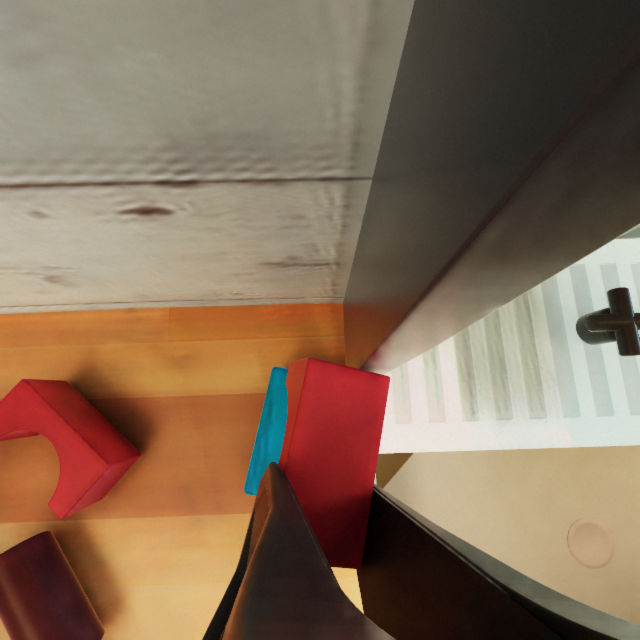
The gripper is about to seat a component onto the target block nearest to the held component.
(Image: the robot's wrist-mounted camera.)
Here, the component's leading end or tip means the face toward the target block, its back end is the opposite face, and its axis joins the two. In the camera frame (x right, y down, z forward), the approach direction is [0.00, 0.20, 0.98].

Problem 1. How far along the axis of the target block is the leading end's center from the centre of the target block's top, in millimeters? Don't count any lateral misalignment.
Hard to tell when looking along the axis: probably 11 to 29 mm. A look from the side would settle it.

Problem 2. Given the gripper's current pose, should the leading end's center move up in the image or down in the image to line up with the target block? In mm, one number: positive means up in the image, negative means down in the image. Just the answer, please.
2

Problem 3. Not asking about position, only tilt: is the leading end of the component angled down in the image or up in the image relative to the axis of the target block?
Up

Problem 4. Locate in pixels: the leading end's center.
[309, 445]

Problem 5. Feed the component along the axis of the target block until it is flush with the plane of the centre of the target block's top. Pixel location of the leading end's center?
[311, 438]

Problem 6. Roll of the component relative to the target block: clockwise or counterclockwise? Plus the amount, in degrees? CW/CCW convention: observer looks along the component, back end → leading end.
0°

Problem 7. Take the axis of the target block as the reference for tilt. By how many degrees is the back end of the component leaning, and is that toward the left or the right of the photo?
17°, toward the right.

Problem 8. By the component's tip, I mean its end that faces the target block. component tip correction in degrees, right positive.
17

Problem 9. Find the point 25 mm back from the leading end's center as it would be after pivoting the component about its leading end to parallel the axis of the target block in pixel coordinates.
[307, 457]

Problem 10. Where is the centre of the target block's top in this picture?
[289, 434]

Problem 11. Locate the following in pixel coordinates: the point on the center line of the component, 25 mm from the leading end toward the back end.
[330, 459]
